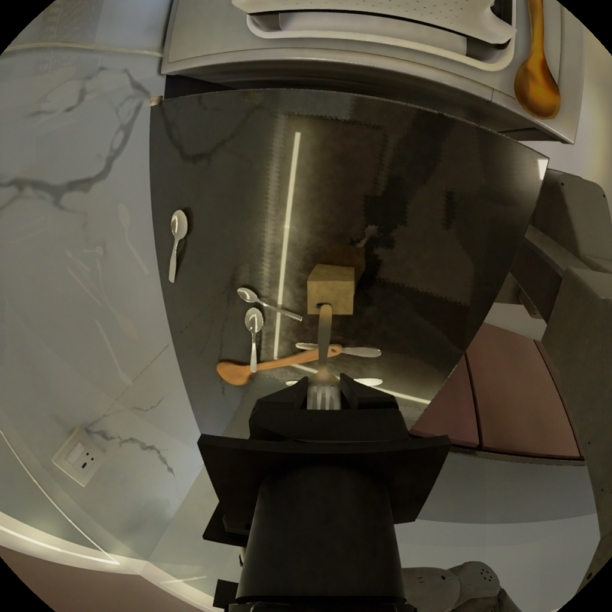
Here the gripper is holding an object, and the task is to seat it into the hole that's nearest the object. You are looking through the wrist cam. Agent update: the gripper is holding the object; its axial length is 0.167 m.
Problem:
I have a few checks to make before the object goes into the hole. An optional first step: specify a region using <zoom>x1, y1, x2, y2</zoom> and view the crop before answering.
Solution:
<zoom>270, 270, 370, 370</zoom>
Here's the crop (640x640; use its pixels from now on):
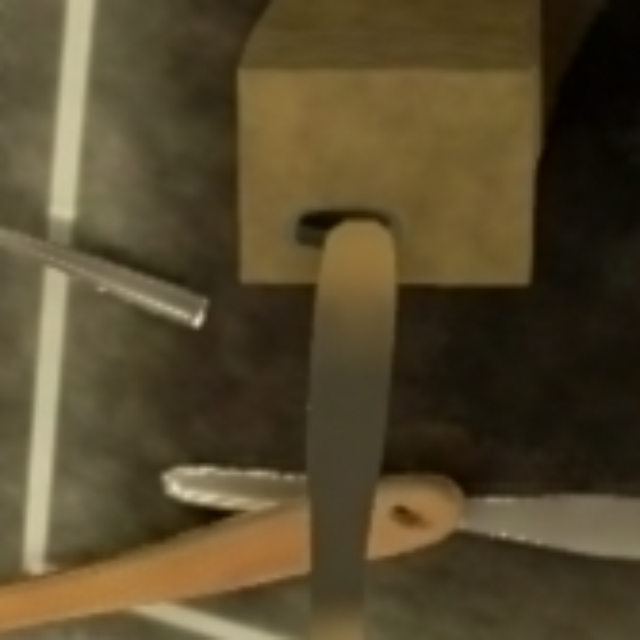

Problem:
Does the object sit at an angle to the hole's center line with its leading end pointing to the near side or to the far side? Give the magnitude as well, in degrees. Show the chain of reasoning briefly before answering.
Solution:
If it were straight, the object would be seen about 17° from end-on
It's seen about 30° from end-on
Its back end leans 30 - 17 = 13° to the far side, so its leading end points to the near side
Final answer: 13° to the near side

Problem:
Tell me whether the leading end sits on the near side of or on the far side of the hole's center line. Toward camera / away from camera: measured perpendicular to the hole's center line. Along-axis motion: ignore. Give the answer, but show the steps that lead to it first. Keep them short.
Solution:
Leading end at (360, 222), hole at (343, 230)
Gap along the axis ≈ 5.2 mm
Pushed straight in, it lands at (361, 214)
Its miss has a component of 16.6 px to the near side
Scale that way ≈ 5.26 px/mm
Offset = 16.6 / 5.26 = 3.2 mm
Final answer: Near side

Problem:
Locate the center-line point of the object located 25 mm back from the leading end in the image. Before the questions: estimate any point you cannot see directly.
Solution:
(358, 298)

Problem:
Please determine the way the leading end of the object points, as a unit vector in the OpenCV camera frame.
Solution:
[0.08, -0.50, 0.86]

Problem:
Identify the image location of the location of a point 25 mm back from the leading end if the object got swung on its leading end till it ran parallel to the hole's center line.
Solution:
(358, 268)
